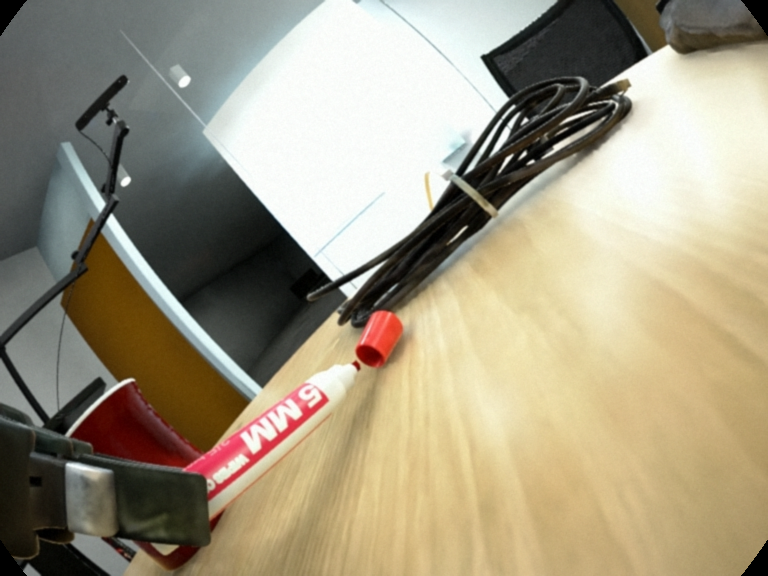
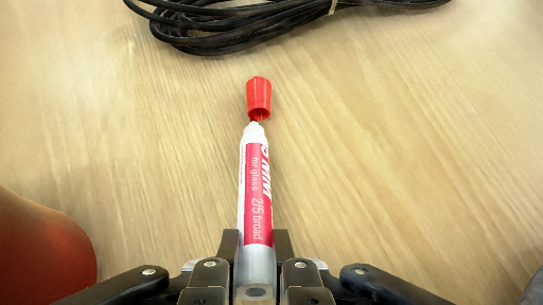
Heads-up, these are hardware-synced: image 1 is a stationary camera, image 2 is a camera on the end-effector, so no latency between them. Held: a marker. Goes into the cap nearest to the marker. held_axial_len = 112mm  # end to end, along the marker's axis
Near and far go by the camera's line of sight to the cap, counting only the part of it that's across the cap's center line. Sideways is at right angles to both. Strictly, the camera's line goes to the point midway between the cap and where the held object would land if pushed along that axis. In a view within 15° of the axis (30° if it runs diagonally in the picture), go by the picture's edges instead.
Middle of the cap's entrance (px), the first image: (369, 356)
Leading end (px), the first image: (358, 362)
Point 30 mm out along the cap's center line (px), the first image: (341, 406)
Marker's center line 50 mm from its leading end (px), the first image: (280, 427)
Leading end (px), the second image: (252, 117)
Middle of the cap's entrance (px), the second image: (258, 114)
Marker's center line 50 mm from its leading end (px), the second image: (253, 177)
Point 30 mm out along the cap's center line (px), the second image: (259, 154)
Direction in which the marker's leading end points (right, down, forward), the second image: [-0.04, -0.71, 0.70]
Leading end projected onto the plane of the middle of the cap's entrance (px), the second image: (252, 112)
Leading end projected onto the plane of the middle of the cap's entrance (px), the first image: (362, 356)
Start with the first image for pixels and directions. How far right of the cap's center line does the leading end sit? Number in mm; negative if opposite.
-3.0
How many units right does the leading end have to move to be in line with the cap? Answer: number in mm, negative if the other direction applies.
3.0
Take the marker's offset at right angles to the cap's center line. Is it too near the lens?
No
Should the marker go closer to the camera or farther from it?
Closer
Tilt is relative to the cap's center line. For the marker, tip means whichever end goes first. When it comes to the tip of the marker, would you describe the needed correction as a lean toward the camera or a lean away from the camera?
Toward
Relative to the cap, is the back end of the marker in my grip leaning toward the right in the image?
No
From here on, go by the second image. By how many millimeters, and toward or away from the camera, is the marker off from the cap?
1.6 mm toward the camera.
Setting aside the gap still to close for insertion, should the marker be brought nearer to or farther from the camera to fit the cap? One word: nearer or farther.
farther
